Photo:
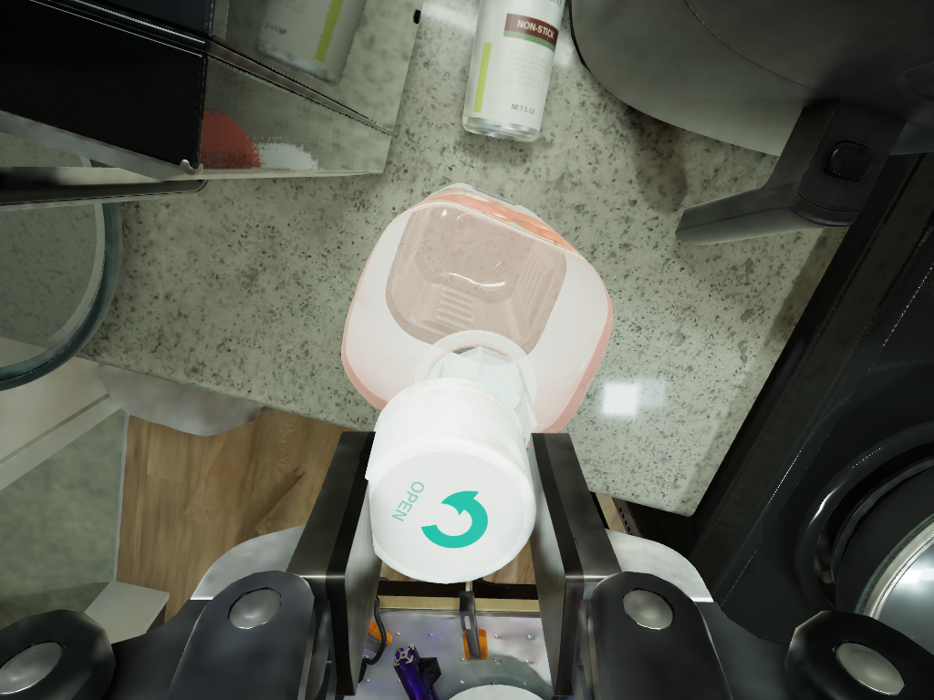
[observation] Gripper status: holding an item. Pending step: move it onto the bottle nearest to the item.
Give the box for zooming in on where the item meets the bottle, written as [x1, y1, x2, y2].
[320, 290, 590, 560]
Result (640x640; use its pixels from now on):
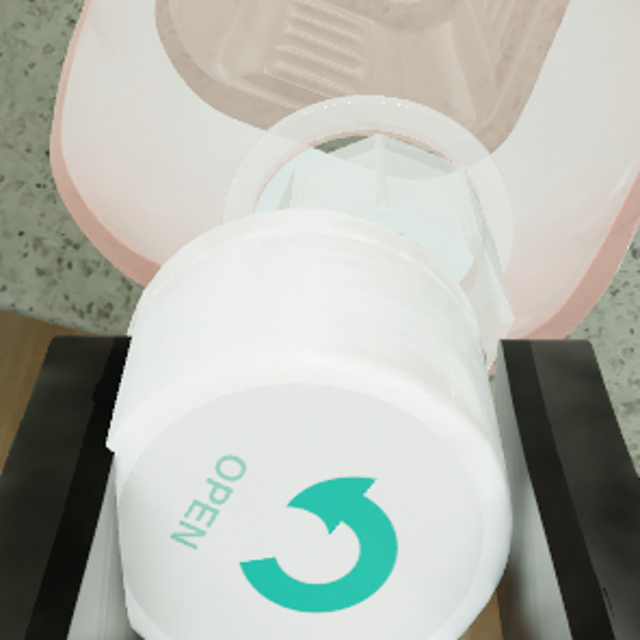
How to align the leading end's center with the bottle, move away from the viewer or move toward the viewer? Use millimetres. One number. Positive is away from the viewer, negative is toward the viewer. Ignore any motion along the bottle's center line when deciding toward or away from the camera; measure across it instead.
+1
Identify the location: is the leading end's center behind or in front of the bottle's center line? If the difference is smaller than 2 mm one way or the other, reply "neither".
neither
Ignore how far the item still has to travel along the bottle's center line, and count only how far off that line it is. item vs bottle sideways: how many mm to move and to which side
7 mm, right
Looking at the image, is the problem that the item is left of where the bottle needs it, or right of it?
It's left of it.
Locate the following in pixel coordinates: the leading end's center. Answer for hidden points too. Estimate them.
(305, 364)
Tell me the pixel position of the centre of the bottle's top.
(382, 320)
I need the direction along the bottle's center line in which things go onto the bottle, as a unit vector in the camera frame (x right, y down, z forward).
[0.01, -0.34, 0.94]
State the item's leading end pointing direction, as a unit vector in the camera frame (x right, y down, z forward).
[-0.01, -0.35, 0.94]
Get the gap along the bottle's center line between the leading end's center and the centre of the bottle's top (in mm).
10 mm
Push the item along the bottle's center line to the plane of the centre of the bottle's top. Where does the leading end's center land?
(309, 310)
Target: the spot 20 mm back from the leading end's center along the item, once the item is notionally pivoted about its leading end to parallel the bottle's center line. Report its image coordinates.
(292, 509)
